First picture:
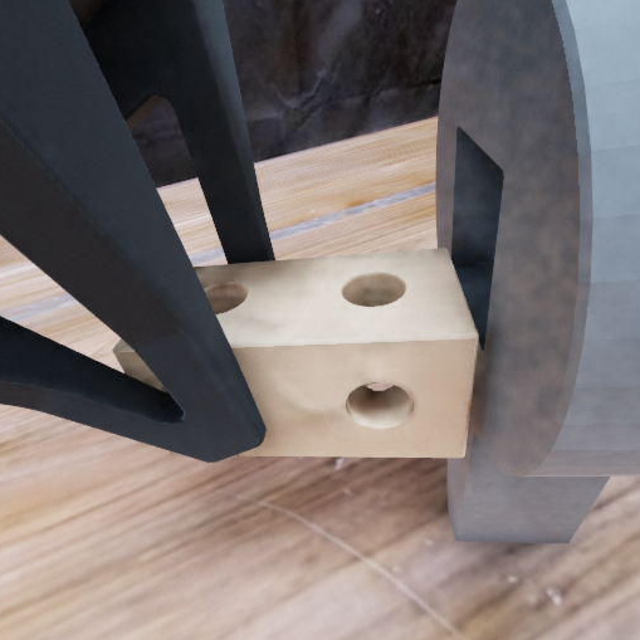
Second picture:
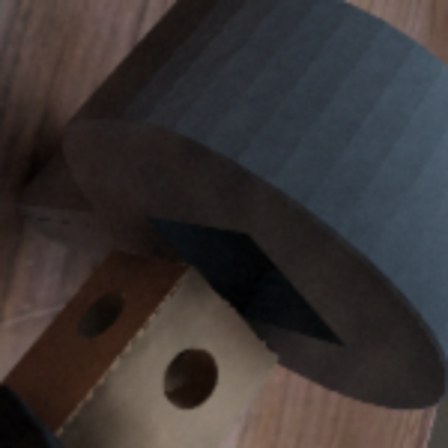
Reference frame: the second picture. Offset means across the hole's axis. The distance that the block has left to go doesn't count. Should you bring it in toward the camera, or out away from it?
In toward the camera
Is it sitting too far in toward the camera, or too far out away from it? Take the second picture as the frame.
Too far out away from it
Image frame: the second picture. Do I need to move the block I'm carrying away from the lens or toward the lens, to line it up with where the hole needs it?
I need to move it toward the lens.
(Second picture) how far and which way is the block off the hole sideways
4.7 mm left
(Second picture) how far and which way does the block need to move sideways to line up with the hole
4.7 mm right
